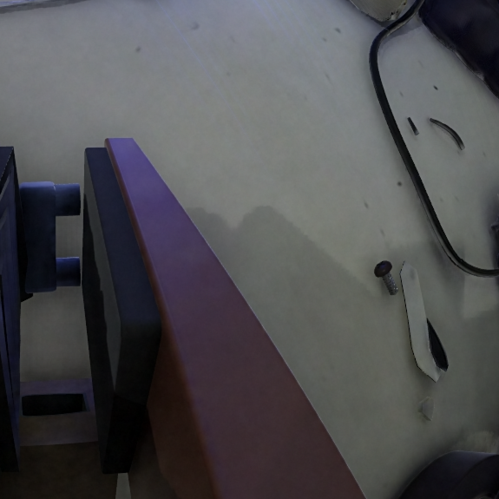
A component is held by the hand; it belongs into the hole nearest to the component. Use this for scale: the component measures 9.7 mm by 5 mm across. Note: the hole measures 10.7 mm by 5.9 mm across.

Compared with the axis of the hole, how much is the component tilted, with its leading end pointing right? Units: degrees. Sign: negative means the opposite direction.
1

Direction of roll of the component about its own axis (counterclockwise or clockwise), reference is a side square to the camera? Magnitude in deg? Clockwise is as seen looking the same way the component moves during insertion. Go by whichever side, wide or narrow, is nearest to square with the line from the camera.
3° counterclockwise

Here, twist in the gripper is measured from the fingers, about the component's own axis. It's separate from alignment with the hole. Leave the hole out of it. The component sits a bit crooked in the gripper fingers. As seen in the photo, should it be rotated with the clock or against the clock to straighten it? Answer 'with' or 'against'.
with

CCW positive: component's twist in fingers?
+3°

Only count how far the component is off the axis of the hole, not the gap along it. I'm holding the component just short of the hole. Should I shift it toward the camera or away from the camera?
I should shift it toward the camera.

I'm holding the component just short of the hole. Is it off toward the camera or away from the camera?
It's off away from the camera.

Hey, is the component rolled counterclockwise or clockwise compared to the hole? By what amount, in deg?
2° clockwise

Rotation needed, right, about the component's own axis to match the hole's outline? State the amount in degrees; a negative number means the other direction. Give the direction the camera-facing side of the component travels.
2

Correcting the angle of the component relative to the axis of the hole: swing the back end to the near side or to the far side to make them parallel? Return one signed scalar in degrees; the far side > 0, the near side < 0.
7

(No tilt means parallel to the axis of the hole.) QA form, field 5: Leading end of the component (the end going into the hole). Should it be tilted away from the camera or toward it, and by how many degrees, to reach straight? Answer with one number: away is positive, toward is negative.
-7°

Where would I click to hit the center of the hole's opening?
(53, 404)

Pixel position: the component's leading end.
(50, 288)

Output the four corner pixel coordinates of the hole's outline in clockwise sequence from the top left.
(20, 395), (82, 392), (87, 412), (21, 416)

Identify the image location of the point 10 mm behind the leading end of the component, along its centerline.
(49, 233)

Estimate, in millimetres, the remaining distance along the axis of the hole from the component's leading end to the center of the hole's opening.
18.1 mm

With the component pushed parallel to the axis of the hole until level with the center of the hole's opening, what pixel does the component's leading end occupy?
(51, 378)
